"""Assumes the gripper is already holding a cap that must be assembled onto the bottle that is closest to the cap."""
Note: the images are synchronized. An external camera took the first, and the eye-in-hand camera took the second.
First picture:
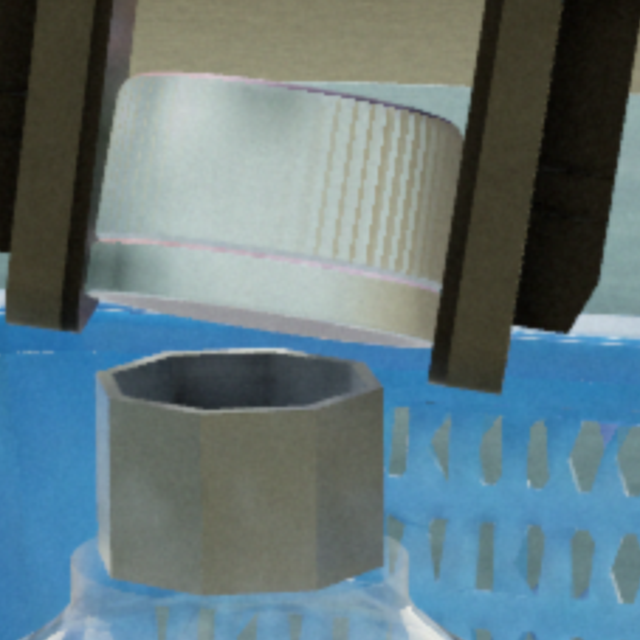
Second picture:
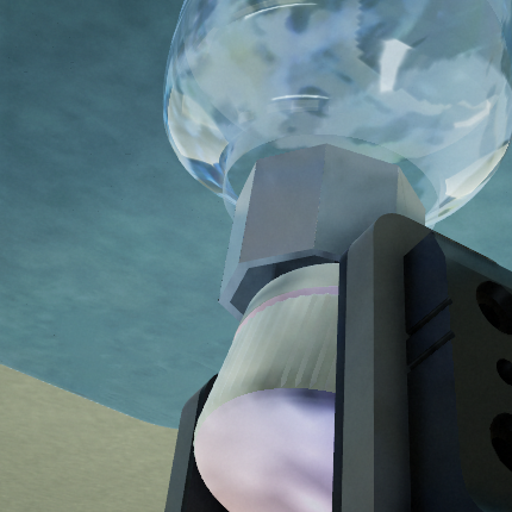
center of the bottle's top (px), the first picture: (238, 379)
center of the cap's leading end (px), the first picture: (260, 320)
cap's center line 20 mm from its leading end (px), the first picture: (294, 102)
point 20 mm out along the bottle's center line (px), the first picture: (236, 165)
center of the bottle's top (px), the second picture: (320, 305)
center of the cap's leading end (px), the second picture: (362, 356)
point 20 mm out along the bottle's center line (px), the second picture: (304, 447)
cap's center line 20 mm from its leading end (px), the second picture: (323, 482)
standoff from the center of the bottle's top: 7 mm
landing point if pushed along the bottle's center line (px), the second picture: (365, 311)
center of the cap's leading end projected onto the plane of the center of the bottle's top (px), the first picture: (261, 394)
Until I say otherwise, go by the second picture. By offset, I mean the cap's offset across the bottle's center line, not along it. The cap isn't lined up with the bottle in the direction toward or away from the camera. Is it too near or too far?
Too far
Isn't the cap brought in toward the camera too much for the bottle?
No
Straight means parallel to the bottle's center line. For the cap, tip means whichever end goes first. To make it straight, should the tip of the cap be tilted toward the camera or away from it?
The tip should be tilted 15° toward the camera.
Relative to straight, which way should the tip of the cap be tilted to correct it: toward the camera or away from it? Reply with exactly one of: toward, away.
toward
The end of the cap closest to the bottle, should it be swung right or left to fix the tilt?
It should be swung left.
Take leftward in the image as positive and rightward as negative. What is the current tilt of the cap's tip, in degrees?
-10°
